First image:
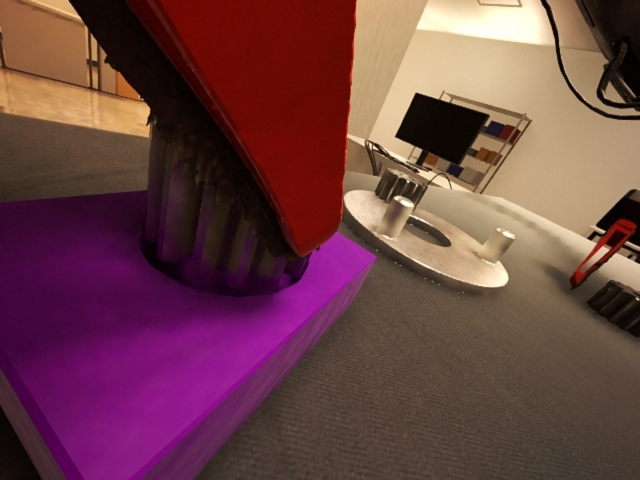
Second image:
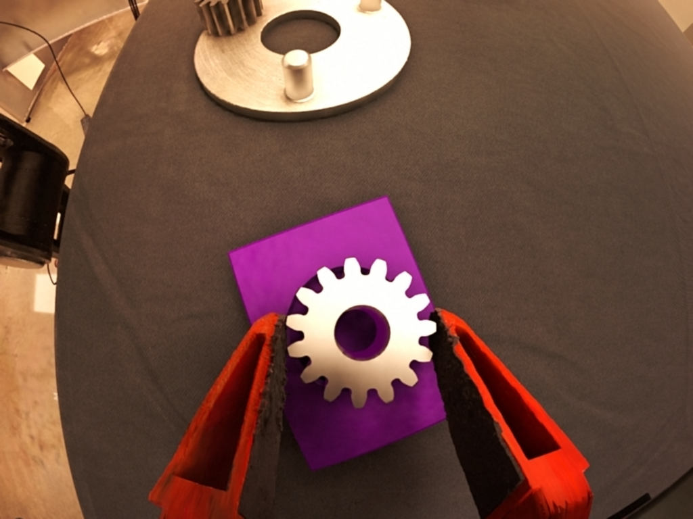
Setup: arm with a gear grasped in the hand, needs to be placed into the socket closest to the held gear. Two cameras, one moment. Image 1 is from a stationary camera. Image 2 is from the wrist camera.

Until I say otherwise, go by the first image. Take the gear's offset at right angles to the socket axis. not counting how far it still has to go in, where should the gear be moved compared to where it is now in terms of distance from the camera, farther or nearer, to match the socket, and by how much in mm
farther, 2.1 mm
